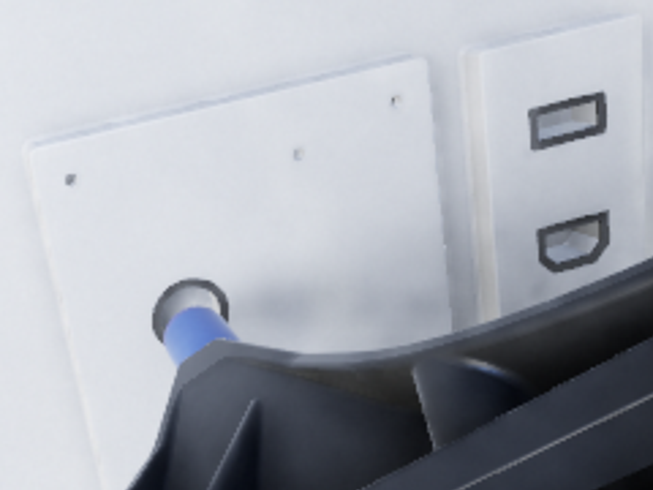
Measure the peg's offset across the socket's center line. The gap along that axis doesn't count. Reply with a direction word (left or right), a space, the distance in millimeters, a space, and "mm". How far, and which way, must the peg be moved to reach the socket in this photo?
right 5.1 mm
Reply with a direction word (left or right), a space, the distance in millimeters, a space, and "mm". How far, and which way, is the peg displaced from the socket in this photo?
left 5.1 mm
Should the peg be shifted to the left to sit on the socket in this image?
No
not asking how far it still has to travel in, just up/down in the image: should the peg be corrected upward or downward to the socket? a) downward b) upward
a
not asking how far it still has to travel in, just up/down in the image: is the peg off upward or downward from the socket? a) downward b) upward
b
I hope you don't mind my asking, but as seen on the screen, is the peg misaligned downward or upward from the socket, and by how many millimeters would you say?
Upward, 3.4 mm
